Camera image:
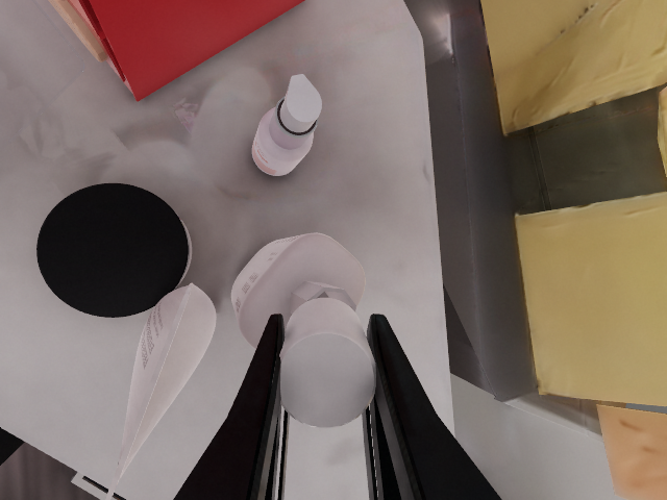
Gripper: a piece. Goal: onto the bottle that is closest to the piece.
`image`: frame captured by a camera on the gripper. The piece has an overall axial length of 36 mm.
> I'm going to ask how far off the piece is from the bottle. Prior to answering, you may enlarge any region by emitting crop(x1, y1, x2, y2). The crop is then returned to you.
crop(220, 250, 430, 460)
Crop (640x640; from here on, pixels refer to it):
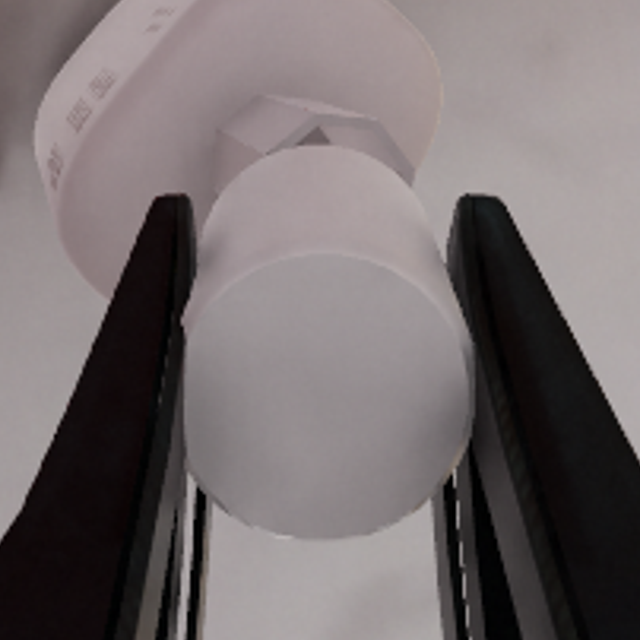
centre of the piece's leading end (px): (317, 261)
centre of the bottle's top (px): (337, 194)
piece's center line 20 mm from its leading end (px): (319, 325)
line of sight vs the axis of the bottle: 19 degrees
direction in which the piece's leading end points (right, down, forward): [-0.03, -0.07, 1.00]
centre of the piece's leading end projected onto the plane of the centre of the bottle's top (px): (287, 237)
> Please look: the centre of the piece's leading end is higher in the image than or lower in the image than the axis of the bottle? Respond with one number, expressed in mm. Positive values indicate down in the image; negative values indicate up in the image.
5
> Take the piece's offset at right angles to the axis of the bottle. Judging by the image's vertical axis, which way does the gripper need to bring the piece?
Up
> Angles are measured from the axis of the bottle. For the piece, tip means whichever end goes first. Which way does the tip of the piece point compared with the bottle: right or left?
Right
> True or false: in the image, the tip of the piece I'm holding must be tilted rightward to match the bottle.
False
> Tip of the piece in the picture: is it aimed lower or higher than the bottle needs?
higher
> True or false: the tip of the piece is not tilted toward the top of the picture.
False
